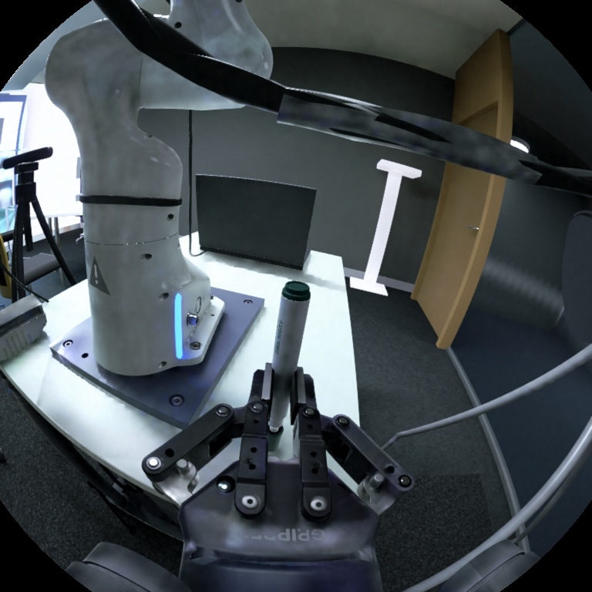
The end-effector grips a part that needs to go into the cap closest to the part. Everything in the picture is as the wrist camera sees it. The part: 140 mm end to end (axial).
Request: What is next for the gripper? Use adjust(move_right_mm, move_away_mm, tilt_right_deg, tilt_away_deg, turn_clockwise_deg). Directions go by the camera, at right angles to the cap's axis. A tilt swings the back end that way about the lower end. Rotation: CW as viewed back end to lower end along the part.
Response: adjust(0.0, 6.1, 1, 0, 0)

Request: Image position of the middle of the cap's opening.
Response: (274, 428)

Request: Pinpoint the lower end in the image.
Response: (273, 431)

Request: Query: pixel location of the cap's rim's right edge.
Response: (281, 429)

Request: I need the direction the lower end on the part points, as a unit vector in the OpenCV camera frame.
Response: [-0.15, 0.90, 0.42]

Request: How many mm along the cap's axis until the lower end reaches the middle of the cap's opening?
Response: 3.5 mm

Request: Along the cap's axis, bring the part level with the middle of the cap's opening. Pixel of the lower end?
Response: (273, 433)
